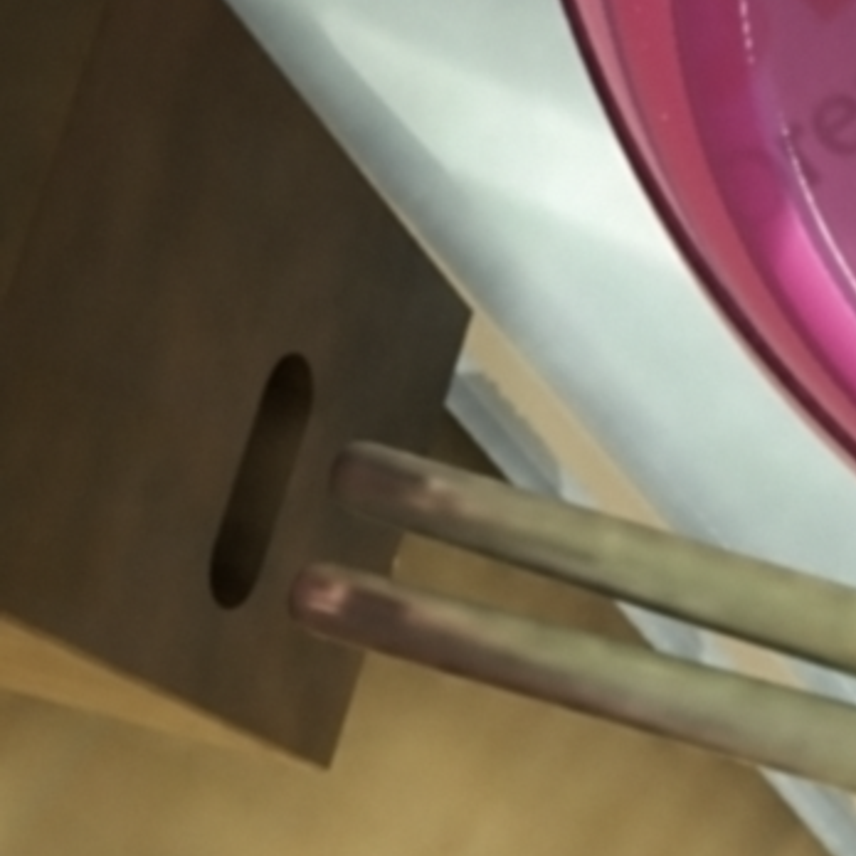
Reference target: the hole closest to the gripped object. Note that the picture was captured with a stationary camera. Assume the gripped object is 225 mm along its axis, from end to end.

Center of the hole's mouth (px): [262, 480]
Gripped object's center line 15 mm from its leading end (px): [588, 610]
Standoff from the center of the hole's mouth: 6.9 mm
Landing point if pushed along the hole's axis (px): [191, 496]
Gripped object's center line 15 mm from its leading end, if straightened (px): [587, 603]

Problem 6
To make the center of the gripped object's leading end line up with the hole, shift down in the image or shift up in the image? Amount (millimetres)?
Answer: Up, 1.8 mm

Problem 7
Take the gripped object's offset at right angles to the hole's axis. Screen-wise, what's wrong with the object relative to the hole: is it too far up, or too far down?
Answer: It's too far down on the screen.

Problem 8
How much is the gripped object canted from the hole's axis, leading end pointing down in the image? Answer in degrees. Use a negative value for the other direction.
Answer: -1

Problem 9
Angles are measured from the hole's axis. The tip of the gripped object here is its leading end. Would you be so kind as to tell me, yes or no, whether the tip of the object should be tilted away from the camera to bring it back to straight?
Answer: Yes

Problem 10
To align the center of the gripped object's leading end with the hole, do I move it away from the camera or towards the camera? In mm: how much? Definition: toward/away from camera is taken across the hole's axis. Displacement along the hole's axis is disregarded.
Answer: Away, 9.9 mm

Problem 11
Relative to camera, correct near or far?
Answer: Far
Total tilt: 3°
